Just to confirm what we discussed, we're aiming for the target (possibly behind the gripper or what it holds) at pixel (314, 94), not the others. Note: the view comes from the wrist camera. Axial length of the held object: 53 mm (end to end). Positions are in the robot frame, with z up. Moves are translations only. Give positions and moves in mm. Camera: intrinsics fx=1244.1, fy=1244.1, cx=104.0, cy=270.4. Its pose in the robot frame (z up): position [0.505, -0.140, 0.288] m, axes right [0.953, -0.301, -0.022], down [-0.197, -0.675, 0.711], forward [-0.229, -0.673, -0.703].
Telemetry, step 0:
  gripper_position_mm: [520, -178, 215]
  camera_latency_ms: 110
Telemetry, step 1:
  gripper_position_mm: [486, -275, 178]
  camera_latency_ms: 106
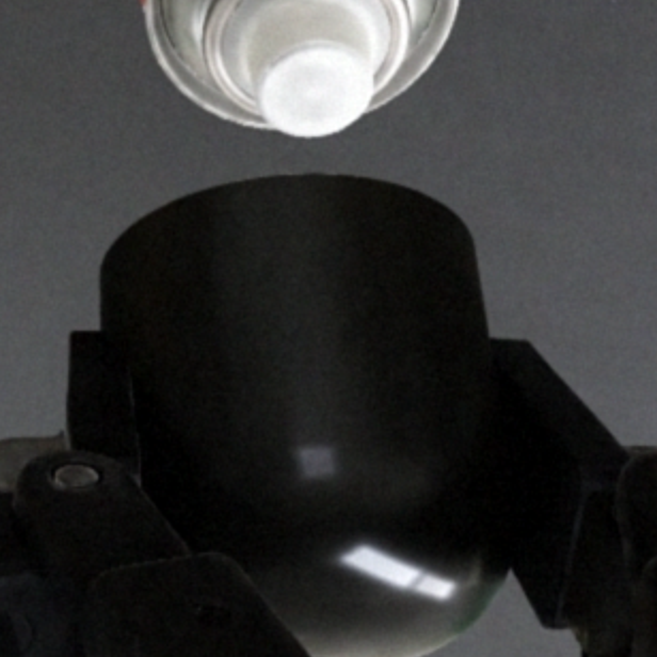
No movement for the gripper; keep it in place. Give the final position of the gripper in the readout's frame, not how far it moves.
[486, -275, 178]
